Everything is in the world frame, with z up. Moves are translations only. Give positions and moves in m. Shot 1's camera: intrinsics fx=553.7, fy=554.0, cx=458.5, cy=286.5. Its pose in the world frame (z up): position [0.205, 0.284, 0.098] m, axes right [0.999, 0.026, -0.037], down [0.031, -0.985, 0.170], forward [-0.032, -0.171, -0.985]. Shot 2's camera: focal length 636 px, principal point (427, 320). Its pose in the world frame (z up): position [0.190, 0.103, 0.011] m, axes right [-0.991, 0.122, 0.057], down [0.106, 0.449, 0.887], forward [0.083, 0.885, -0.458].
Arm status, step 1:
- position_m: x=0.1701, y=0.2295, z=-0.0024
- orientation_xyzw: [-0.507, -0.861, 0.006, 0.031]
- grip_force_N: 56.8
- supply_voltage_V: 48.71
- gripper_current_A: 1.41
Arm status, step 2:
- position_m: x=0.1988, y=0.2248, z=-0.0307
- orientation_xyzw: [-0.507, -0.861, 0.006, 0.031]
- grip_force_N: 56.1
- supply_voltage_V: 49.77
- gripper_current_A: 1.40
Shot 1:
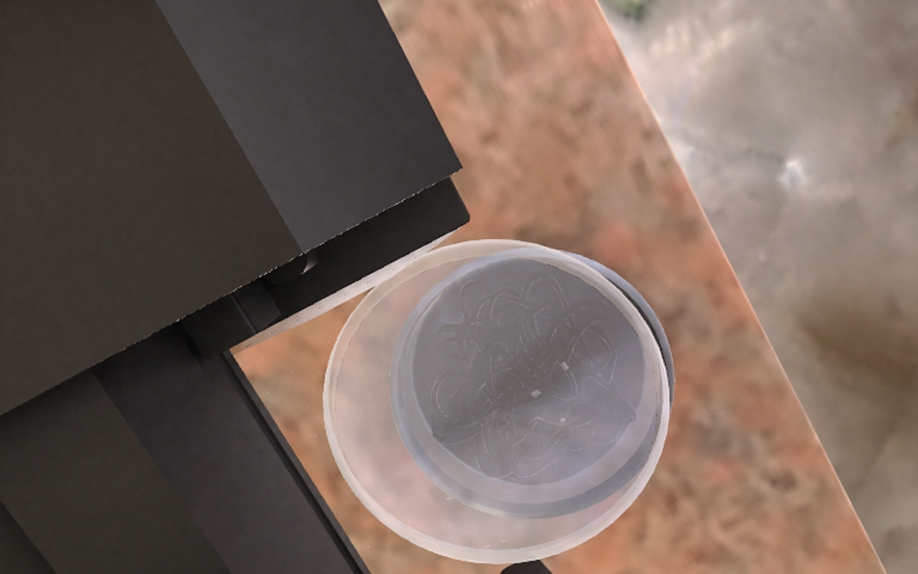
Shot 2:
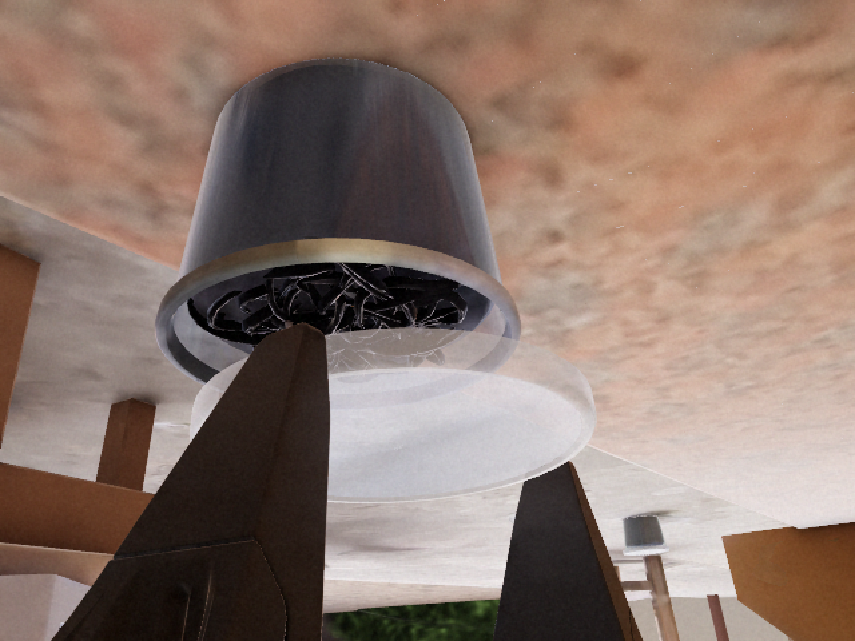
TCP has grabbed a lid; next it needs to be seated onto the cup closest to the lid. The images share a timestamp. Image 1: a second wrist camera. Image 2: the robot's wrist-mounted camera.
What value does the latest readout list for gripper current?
1.40 A
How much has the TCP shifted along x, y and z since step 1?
x=0.0287, y=-0.0047, z=-0.0283
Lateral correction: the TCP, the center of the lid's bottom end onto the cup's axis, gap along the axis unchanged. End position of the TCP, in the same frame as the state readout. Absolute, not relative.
x=0.2096, y=0.2226, z=-0.0307
